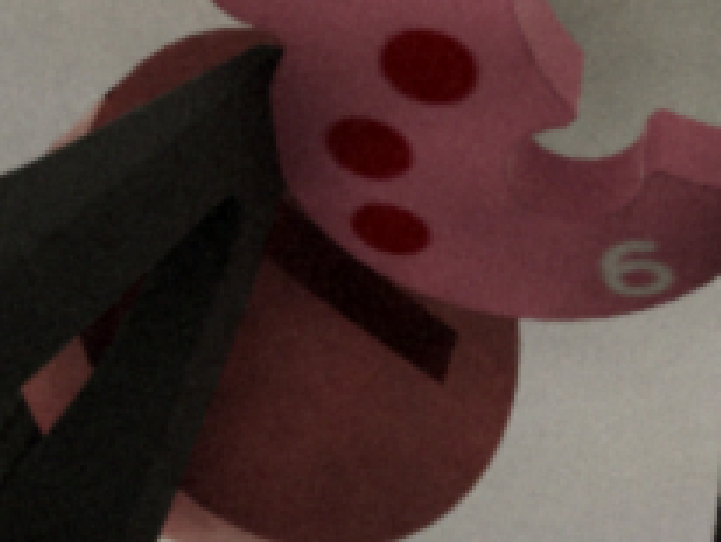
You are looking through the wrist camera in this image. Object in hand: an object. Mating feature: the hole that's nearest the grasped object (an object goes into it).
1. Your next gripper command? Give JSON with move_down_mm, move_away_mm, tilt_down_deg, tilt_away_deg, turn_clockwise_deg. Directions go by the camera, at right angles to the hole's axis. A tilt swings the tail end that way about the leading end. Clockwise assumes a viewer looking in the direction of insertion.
{"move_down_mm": 3.2, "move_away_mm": 5.8, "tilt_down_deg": -1, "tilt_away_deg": 0, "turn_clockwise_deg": 2}
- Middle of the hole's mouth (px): [331, 271]
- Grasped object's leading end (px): [362, 228]
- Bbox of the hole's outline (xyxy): [183, 142, 458, 385]
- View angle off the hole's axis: 42°
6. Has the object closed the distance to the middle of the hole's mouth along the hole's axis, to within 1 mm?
No
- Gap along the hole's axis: 14.3 mm
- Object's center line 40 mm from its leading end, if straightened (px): [653, 73]
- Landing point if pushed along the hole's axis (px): [289, 263]
